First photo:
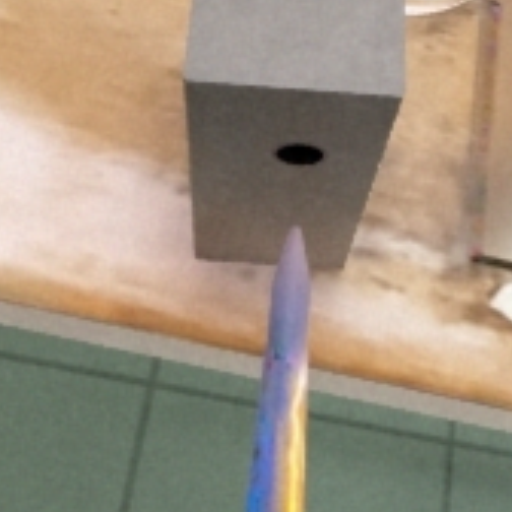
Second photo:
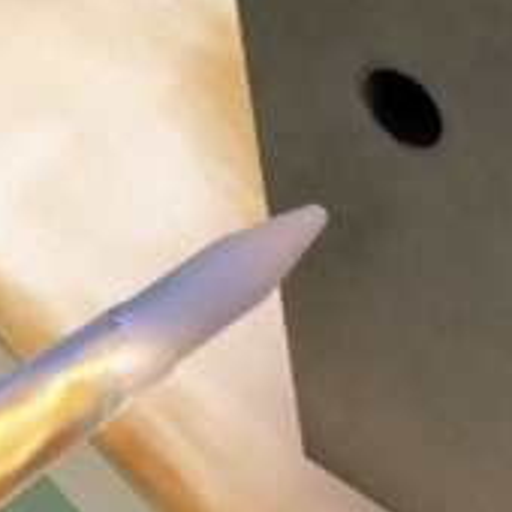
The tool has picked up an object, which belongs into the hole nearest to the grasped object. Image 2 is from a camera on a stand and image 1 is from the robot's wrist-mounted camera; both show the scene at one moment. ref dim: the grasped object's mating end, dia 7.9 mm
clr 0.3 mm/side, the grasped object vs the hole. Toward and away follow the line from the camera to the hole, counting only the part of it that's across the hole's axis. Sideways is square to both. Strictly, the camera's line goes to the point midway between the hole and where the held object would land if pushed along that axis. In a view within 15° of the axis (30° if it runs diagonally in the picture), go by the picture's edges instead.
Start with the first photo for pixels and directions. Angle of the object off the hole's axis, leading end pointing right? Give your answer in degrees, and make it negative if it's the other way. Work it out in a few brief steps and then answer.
Leading end at (295, 228)
30 mm back along its center line: (282, 403)
If it were straight, that would be at (286, 404)
The difference has a component of 3.8 px left
At about 6.21 px/mm, that's 3.8 / 6.21 = 0.6 mm
Its tail end leans asin(0.6 / 30) = 1° that way, so its leading end points right
So: 1
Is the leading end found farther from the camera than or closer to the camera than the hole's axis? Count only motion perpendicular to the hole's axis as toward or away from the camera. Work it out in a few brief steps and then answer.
The first photo: leading end at (295, 228), hole at (299, 155)
The second photo: leading end at (319, 213), hole at (402, 108)
Let g be the gap along the axis, d the offset away from the first photo's camera, and s the offset to the right in the first photo
s ≈ -0.1 mm
In the first photo it looks 12.9 mm out along the axis: 0.9 g + 0.43 d = 12.9
In the second photo it looks 3.2 mm across the axis (down is positive): 0.7 d + 0.71 s = 3.2
Solving: g = 12.1 mm, d = 4.7 mm
So: Farther
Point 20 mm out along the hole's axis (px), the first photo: (294, 263)
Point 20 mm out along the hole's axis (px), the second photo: (251, 216)
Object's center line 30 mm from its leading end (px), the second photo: (72, 387)
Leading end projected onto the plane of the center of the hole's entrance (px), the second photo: (407, 148)
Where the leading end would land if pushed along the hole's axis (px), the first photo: (298, 165)
